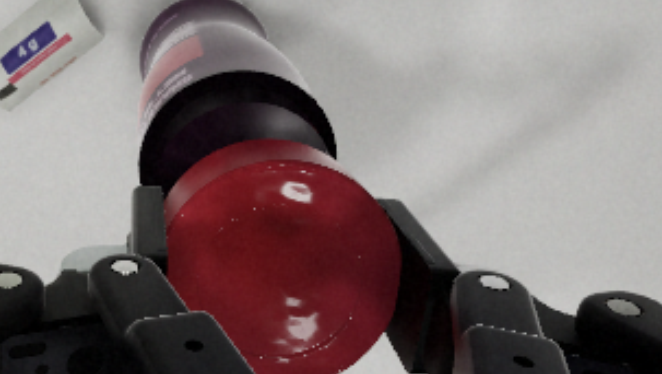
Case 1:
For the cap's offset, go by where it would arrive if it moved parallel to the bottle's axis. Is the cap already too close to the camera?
No

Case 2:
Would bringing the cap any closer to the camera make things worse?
No

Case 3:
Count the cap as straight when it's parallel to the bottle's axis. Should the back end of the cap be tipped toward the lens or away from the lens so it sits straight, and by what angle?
Away from the lens, 11°

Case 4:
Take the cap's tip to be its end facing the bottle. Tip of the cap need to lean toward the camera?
Yes
